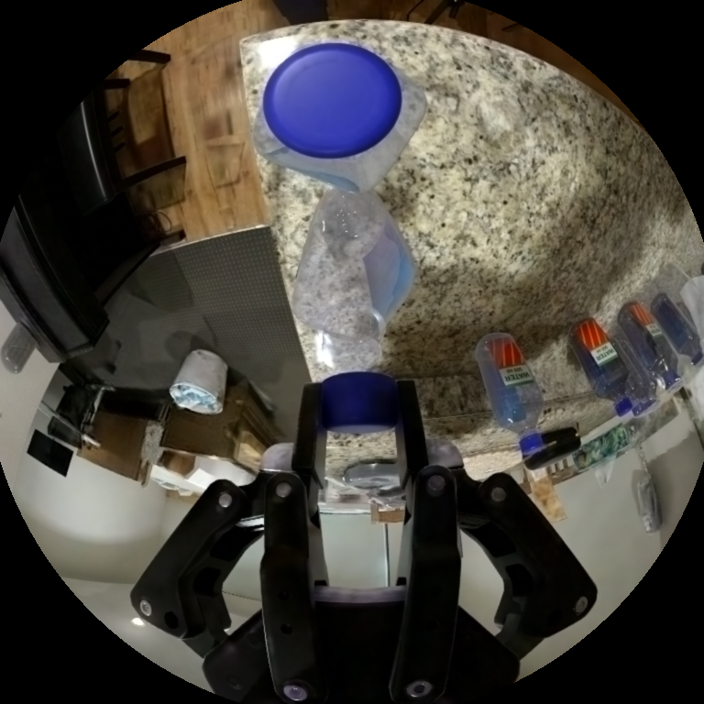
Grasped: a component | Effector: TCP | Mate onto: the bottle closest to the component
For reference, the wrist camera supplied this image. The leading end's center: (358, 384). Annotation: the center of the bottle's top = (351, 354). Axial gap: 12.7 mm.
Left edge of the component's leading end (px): (320, 385)
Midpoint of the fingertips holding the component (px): (359, 396)
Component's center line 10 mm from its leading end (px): (359, 408)
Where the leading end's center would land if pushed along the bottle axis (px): (357, 360)
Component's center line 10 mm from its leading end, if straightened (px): (359, 406)
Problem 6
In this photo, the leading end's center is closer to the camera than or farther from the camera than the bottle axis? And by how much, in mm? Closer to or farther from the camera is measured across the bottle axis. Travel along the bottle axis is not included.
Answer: 4.4 mm farther
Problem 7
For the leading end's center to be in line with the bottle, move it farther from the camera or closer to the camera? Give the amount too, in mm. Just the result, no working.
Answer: 4.4 mm closer
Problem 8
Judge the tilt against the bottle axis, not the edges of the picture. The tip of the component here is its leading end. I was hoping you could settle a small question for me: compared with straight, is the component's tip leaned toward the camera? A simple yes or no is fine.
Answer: Yes
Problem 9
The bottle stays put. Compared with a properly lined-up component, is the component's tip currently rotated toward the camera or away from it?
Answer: The tip is rotated 15° toward the camera.
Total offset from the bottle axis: 5.1 mm
